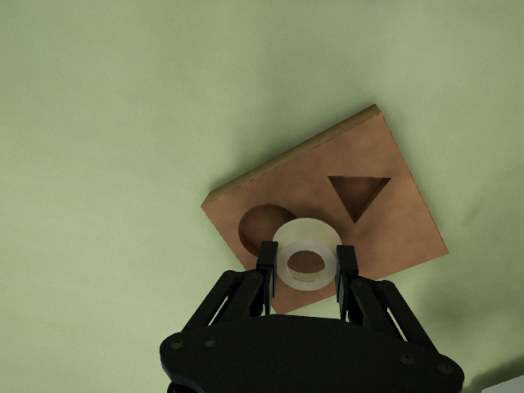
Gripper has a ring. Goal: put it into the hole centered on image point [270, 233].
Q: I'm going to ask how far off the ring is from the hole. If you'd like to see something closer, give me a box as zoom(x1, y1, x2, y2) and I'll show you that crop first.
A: zoom(220, 150, 450, 380)
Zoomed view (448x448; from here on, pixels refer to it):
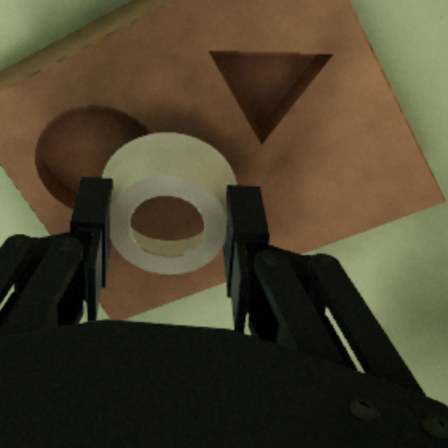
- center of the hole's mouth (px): x=97, y=162
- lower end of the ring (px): x=167, y=191
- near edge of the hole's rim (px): x=103, y=106
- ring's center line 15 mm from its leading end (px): x=166, y=225
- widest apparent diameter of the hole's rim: 127 px
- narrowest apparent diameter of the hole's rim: 108 px
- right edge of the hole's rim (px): x=160, y=172
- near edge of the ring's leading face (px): x=177, y=132
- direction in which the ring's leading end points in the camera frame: [0.13, -0.43, 0.90]
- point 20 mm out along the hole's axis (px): x=88, y=200
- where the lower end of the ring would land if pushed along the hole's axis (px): x=169, y=154
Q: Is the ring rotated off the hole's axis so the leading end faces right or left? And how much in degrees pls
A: left, 1°
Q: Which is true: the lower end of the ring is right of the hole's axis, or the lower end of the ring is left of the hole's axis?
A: right
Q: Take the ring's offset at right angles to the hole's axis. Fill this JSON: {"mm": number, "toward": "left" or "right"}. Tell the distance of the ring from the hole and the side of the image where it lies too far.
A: {"mm": 20.6, "toward": "right"}
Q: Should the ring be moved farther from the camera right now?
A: Yes
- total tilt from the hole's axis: 1°
